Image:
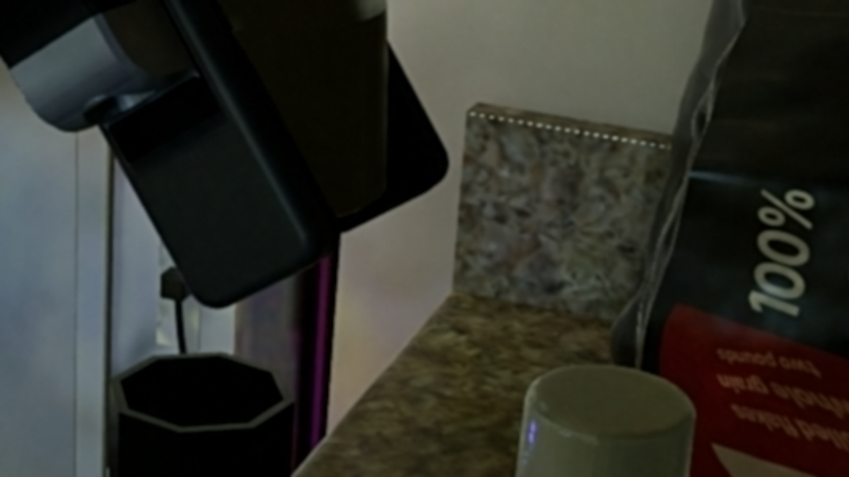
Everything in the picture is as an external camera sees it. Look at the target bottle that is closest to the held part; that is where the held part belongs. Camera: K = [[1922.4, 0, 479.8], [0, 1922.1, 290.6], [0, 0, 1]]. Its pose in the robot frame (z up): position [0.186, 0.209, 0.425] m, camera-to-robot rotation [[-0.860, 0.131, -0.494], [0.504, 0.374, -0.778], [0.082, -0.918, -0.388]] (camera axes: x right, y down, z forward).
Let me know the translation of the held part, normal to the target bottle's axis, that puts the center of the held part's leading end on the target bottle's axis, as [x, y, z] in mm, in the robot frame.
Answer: [6.6, -5.3, 0.0]

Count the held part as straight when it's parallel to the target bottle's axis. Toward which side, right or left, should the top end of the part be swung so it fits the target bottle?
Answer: right

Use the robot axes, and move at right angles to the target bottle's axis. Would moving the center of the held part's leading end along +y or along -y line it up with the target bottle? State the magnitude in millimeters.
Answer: -y, 5.3 mm

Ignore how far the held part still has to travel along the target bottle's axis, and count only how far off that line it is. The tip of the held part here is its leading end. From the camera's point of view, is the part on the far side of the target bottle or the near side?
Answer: The near side

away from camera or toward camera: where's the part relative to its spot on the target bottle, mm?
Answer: toward camera, 2.1 mm

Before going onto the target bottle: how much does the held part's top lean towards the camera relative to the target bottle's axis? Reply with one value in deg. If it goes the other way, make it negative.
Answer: -2

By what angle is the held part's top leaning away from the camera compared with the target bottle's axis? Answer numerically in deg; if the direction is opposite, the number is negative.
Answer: 2

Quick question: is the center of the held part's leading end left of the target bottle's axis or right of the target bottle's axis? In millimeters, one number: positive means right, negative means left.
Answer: 8.2

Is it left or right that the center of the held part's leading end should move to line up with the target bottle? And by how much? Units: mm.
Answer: Left, 8.2 mm
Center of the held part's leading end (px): [268, 188]
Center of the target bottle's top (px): [201, 390]
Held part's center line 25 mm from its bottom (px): [264, 6]
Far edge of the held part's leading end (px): [268, 152]
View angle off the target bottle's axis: 64 degrees
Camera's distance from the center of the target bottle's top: 27.7 cm
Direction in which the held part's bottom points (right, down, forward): [-0.02, 0.93, 0.36]
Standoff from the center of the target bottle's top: 31.8 mm
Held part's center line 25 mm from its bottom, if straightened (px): [276, 7]
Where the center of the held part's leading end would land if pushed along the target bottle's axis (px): [259, 398]
